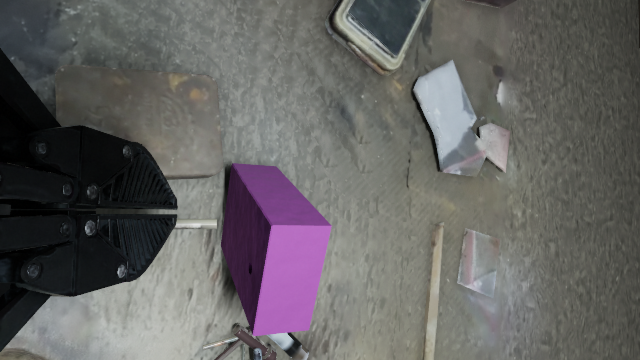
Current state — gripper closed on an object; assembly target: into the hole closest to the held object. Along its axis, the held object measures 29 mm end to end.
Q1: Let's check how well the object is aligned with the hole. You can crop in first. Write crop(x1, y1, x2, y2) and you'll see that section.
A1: crop(110, 160, 270, 320)
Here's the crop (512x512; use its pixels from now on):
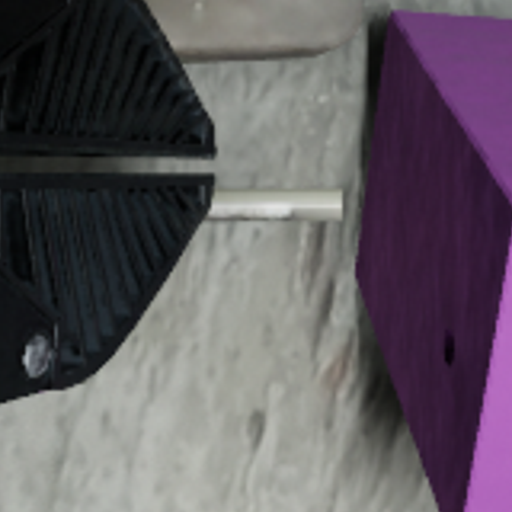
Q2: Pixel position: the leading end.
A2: (341, 204)
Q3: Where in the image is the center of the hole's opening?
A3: (449, 346)
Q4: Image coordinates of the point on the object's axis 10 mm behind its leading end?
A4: (272, 205)
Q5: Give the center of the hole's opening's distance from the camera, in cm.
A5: 20.6 cm
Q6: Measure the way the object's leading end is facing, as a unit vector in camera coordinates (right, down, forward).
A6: [0.97, 0.02, 0.24]
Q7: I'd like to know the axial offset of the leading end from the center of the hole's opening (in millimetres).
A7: 17
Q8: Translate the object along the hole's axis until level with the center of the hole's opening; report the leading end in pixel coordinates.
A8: (450, 205)
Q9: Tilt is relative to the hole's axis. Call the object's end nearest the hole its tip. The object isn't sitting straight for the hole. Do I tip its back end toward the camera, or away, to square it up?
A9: Toward
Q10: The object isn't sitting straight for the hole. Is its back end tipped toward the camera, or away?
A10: Away
